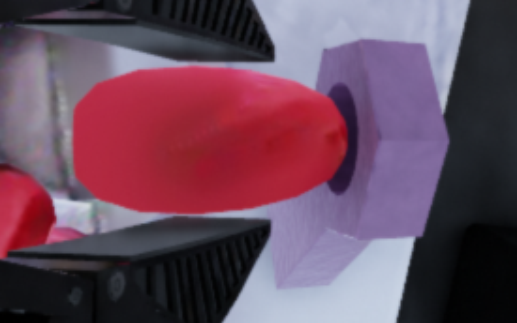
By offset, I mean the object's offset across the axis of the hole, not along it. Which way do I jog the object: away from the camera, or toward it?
away
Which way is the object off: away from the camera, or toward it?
toward
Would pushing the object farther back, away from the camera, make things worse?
No
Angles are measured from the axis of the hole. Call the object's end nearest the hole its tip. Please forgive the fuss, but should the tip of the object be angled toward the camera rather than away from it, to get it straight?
No
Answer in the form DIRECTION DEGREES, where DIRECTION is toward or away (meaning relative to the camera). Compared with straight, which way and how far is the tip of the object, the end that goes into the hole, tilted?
toward 6
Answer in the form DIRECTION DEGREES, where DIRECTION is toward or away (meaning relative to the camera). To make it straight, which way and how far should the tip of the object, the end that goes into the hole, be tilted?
away 6
